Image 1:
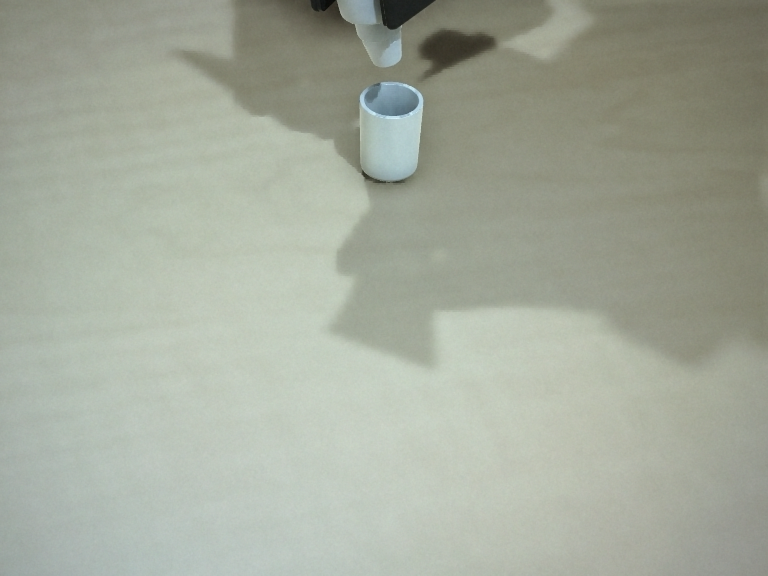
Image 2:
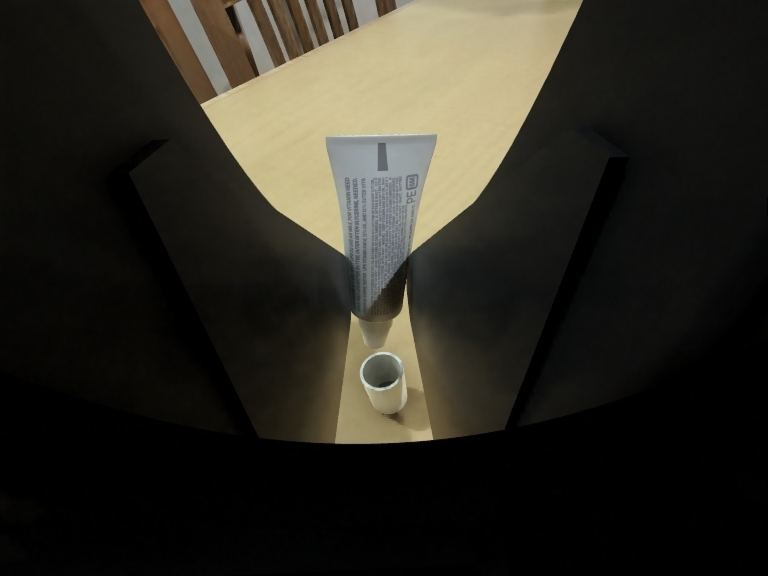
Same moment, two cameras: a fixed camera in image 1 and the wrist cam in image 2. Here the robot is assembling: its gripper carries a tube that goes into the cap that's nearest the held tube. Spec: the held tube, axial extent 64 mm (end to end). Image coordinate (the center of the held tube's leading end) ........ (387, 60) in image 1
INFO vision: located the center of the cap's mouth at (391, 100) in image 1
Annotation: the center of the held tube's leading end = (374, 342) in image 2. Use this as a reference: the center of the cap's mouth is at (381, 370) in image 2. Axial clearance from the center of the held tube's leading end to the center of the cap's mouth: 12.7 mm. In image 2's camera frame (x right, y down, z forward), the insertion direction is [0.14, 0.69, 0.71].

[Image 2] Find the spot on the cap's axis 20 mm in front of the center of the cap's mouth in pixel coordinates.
(371, 335)
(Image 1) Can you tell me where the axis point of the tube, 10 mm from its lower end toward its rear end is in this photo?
(378, 25)
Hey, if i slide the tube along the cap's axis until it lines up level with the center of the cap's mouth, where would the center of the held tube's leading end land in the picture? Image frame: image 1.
(386, 105)
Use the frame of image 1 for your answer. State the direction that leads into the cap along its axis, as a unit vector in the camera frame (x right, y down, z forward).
[-0.02, 0.78, 0.62]
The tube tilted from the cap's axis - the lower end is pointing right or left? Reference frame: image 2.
left
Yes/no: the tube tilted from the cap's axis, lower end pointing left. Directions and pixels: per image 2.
yes
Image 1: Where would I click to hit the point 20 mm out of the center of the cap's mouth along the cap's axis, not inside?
(393, 28)
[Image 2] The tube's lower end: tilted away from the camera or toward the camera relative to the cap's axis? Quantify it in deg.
toward, 6 degrees
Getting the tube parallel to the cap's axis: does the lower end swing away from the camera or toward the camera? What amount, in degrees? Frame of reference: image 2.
away, 6 degrees
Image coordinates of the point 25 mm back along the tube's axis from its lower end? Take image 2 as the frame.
(377, 279)
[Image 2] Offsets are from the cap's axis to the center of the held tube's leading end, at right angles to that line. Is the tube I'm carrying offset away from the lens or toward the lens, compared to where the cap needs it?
It's offset away from the lens.
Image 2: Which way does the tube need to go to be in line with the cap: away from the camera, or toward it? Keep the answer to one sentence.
It needs to go toward the camera.
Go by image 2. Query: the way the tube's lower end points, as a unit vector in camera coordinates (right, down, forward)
[-0.04, 0.79, 0.61]
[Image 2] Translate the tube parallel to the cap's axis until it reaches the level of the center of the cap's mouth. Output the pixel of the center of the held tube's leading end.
(380, 364)
